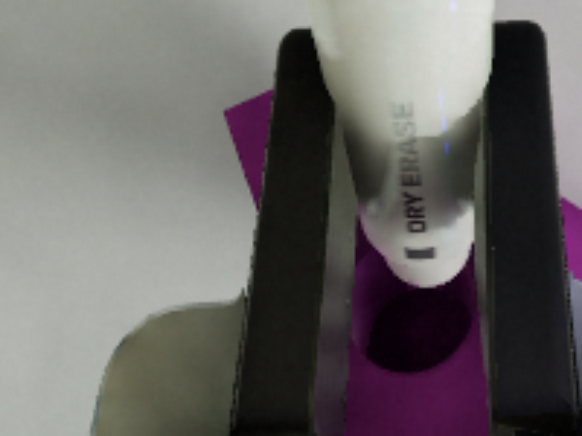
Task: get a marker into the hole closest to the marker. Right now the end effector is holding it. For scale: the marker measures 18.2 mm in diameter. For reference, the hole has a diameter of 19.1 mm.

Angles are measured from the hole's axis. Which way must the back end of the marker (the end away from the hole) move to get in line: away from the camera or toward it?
Toward it

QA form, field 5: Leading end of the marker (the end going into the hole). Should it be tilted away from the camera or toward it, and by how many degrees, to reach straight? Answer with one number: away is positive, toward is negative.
2°

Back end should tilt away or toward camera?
toward

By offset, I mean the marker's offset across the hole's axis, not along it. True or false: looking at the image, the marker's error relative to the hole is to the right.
True

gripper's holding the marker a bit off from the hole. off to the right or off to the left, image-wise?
to the right

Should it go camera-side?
Yes.

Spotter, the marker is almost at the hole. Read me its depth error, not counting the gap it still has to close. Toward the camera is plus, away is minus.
-6.4 mm

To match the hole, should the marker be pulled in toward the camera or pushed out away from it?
Pulled in

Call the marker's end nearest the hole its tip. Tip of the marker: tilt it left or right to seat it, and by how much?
Right by 2°

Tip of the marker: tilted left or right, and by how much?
Left by 2°
